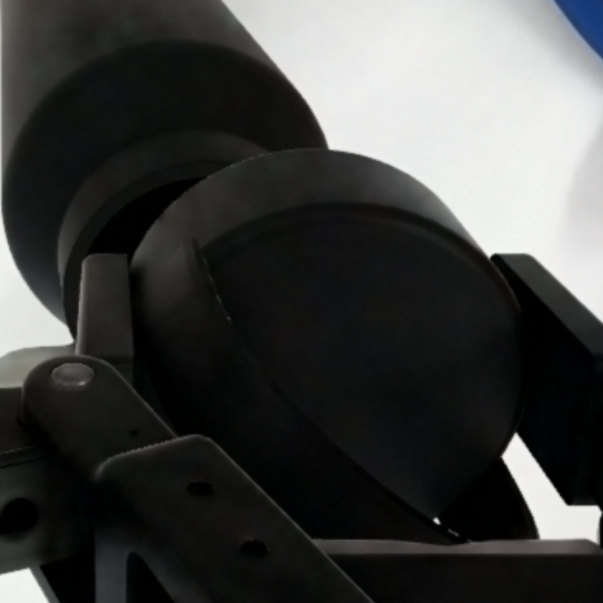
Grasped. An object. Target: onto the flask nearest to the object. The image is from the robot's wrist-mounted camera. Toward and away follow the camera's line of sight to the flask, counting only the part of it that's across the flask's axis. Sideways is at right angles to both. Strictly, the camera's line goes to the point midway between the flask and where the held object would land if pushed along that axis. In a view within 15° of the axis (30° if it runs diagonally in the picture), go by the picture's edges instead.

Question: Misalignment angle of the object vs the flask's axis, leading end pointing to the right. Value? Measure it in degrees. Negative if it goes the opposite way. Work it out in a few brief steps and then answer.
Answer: Leading end at (298, 316)
50 mm back along its center line: (374, 521)
If it were straight, that would be at (405, 526)
The difference has a component of 26.7 px to the left
At about 8.3 px/mm, that's 26.7 / 8.3 = 3.2 mm
Its tail end leans asin(3.2 / 50) = 4° that way, so its leading end points to the right
Answer: 4

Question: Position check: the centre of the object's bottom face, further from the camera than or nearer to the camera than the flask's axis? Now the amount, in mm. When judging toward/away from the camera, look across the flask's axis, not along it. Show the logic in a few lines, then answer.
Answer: Leading end at (298, 316), flask at (201, 290)
Gap along the axis ≈ 22.0 mm
Pushed straight on, it lands at (267, 256)
Its miss has a component of 6.1 px nearer to the camera
Scale that way ≈ 4.64 px/mm
Offset = 6.1 / 4.64 = 1.3 mm
Answer: nearer, 1.3 mm

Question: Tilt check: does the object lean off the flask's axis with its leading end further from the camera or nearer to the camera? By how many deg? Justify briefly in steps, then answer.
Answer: If it were straight, the object would be seen about 34° from end-on
It's seen about 31° from end-on
Its tail end leans 34 - 31 = 3° nearer to the camera, so its leading end points further from the camera
Answer: further, 3°

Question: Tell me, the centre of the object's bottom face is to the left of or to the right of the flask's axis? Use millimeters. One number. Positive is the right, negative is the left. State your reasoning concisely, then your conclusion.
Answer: Leading end at (298, 316), flask at (201, 290)
Gap along the axis ≈ 22.0 mm
Pushed straight on, it lands at (267, 256)
Its miss has a component of 74.3 px to the right
Scale that way ≈ 5.37 px/mm
Offset = 74.3 / 5.37 = 13.8 mm
Answer: 13.8

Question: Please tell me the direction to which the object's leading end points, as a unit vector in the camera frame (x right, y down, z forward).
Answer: [-0.02, -0.37, 0.93]

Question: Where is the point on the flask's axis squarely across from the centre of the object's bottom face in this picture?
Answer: (223, 354)
